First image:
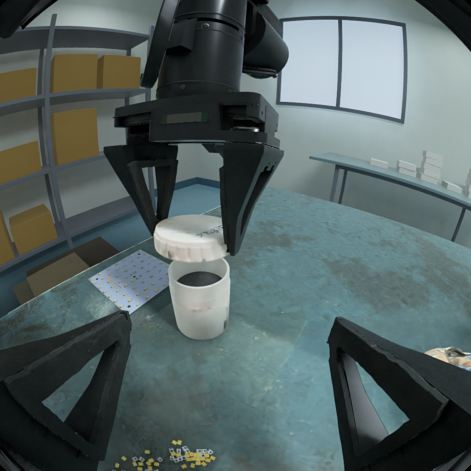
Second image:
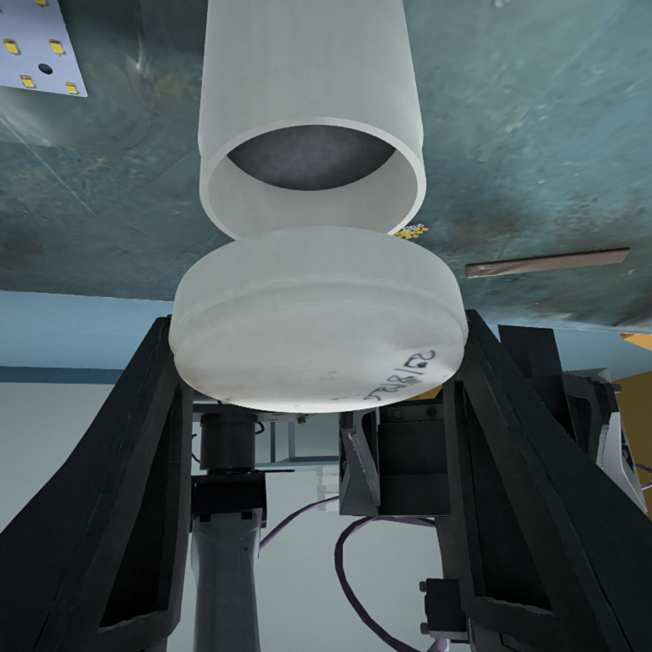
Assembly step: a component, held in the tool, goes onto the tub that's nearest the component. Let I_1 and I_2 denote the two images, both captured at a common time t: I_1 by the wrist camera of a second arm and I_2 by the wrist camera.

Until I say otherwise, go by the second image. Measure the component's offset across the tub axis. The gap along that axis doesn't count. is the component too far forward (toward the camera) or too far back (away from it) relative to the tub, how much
too far back, 5 mm
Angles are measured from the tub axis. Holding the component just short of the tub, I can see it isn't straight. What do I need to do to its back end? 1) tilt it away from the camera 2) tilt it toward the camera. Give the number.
1
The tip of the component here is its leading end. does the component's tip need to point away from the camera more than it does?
no
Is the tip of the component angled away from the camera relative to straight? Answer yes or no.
yes
